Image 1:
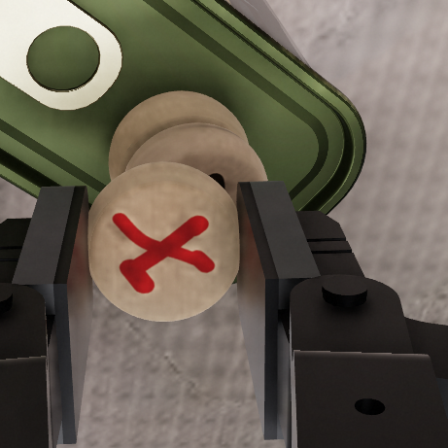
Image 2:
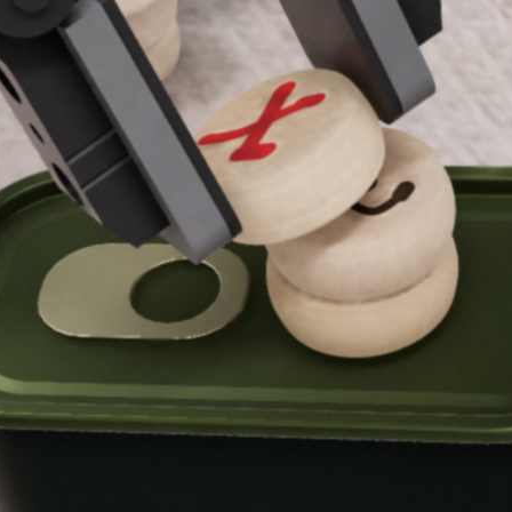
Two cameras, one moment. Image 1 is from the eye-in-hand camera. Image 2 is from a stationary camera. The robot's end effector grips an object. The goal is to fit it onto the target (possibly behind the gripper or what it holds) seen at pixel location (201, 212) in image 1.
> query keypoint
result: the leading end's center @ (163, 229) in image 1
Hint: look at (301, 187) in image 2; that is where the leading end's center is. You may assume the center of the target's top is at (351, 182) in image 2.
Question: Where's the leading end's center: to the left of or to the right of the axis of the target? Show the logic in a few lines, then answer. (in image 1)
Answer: Leading end at (163, 229), target at (201, 212)
Gap along the axis ≈ 3.4 mm
Pushed straight on, it lands at (159, 217)
Its miss has a component of 40.9 px to the left
Scale that way ≈ 6.15 px/mm
Offset = 40.9 / 6.15 = 6.7 mm
Answer: Left

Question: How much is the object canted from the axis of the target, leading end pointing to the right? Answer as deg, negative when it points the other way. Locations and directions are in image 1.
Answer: 5

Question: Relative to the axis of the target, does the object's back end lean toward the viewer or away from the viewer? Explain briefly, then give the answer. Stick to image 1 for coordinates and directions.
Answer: Leading end at (163, 229)
10 mm back along its center line: (163, 253)
If it were straight, that would be at (175, 268)
The difference has a component of 15.0 px toward the viewer
At about 5.16 px/mm, that's 15.0 / 5.16 = 2.9 mm
Its back end leans asin(2.9 / 10) = 17° that way, so its leading end points away from the viewer
Answer: Toward

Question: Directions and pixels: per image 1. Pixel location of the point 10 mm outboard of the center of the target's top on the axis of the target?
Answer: (214, 249)

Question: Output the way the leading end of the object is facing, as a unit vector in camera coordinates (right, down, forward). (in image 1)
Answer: [0.00, -0.29, 0.96]

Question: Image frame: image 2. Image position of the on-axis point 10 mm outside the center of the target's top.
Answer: (340, 122)

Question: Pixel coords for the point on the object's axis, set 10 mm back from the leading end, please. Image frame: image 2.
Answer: (267, 124)

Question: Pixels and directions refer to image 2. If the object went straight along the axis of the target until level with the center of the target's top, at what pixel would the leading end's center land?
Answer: (305, 206)

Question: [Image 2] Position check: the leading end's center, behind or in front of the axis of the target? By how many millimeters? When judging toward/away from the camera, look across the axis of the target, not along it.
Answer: In front, 2.9 mm

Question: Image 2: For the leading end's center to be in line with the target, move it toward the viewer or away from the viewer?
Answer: Away
